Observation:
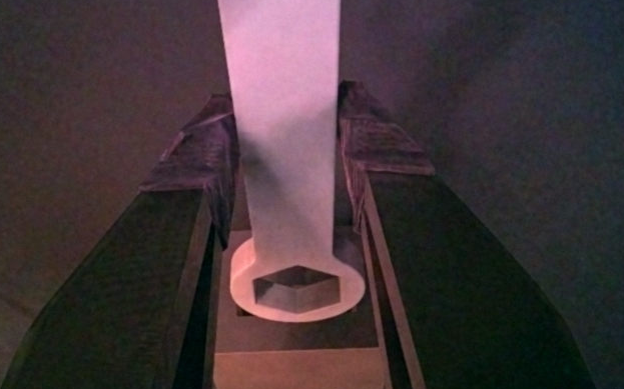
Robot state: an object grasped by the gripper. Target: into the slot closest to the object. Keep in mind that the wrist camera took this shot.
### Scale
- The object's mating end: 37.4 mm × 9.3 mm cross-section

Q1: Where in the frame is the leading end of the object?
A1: (299, 308)
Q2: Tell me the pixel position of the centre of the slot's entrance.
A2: (295, 299)
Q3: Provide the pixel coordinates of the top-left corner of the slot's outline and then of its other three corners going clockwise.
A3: (237, 287), (354, 283), (356, 312), (236, 316)
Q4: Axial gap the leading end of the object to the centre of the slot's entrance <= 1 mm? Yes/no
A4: no
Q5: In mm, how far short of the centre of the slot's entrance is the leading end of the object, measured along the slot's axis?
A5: 12.1 mm
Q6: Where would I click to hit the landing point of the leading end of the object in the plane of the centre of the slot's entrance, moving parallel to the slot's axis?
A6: (300, 326)
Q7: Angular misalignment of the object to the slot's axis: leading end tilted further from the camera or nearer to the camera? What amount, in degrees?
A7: 0 degrees
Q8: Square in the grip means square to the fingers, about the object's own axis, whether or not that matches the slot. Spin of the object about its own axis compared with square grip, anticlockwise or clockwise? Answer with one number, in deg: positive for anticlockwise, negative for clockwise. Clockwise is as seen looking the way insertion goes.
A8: 0
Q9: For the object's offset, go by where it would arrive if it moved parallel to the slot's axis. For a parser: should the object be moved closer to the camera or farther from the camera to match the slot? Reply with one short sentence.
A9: It should be moved farther from the camera.
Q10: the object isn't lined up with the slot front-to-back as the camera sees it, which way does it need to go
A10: back, away from the camera
